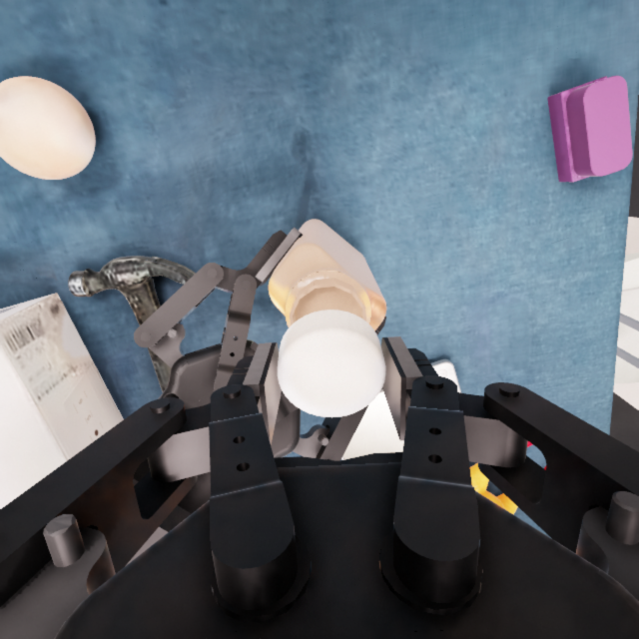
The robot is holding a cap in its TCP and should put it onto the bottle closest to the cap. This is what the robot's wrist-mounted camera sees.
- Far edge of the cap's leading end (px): (331, 393)
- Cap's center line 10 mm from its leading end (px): (331, 369)
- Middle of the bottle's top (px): (328, 321)
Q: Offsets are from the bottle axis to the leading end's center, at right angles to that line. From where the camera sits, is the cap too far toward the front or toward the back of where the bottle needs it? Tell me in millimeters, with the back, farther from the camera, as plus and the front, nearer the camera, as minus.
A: +5.4 mm
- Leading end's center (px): (330, 353)
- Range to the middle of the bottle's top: 18.3 cm
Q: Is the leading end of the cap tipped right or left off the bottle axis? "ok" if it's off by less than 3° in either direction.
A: ok
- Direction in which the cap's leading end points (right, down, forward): [-0.01, -0.50, 0.87]
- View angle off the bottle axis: 20°
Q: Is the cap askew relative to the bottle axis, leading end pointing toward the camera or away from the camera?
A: Toward
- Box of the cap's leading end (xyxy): [279, 308, 380, 393]
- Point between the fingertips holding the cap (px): (330, 368)
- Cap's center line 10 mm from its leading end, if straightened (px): (330, 364)
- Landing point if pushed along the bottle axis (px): (329, 332)
